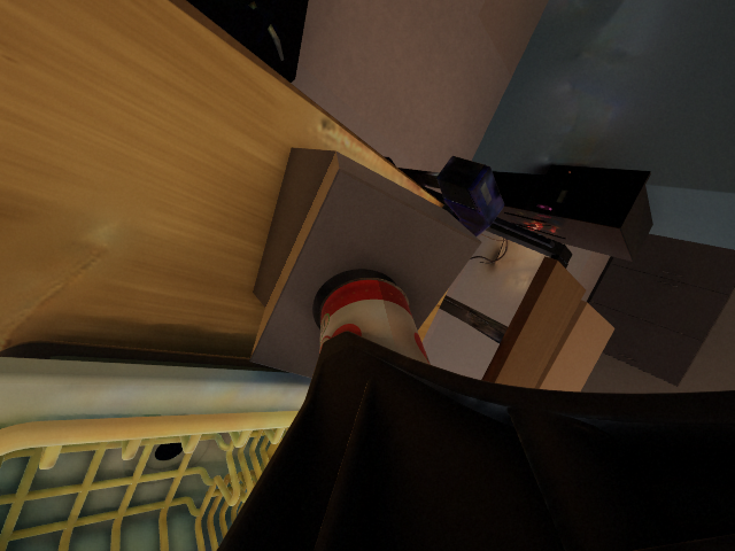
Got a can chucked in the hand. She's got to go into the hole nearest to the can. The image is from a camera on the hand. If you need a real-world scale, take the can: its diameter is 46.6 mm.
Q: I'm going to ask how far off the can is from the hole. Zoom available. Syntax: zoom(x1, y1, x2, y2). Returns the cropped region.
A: zoom(270, 210, 440, 380)
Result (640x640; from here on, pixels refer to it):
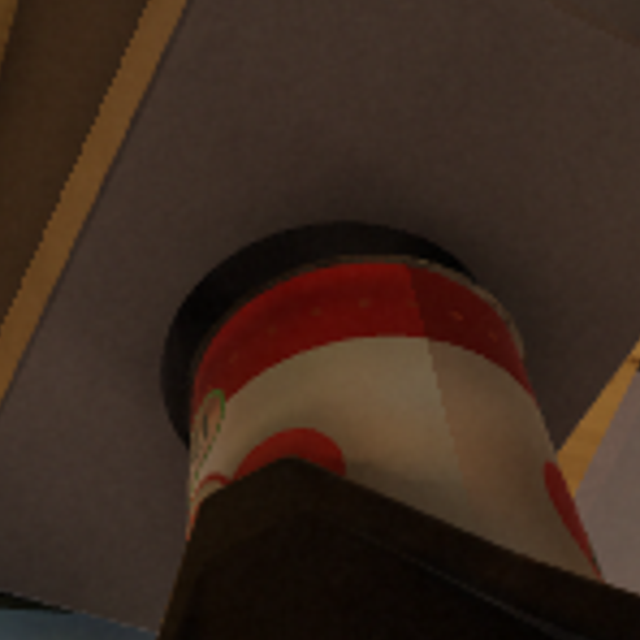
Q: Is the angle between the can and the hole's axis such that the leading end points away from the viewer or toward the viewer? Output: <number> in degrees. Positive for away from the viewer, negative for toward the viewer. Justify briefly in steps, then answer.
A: Leading end at [359, 397]
10 mm back along its center line: [367, 448]
If it were straight, that would be at [367, 444]
The difference has a component of 4.3 px away from the viewer
At about 6.13 px/mm, that's 4.3 / 6.13 = 0.7 mm
Its tail end leans asin(0.7 / 10) = 4° that way, so its leading end points toward the viewer
Final answer: -4
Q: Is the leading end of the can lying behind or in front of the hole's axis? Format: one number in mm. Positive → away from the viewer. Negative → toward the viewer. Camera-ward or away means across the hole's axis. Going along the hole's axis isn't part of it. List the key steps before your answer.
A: Leading end at [359, 397], hole at [335, 374]
Gap along the axis ≈ 5.2 mm
Pushed straight in, it lands at [355, 374]
Its miss has a component of 3.4 px away from the viewer
Scale that way ≈ 5.87 px/mm
Offset = 3.4 / 5.87 = 0.6 mm
Final answer: +0.6
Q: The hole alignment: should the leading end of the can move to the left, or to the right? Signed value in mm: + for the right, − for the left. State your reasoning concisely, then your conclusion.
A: Leading end at [359, 397], hole at [335, 374]
Gap along the axis ≈ 5.2 mm
Pushed straight in, it lands at [355, 374]
Its miss has a component of 18.9 px to the right
Scale that way ≈ 7.2 px/mm
Offset = 18.9 / 7.2 = 2.6 mm
Final answer: -2.6
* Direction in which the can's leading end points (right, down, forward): [-0.12, -0.54, 0.83]
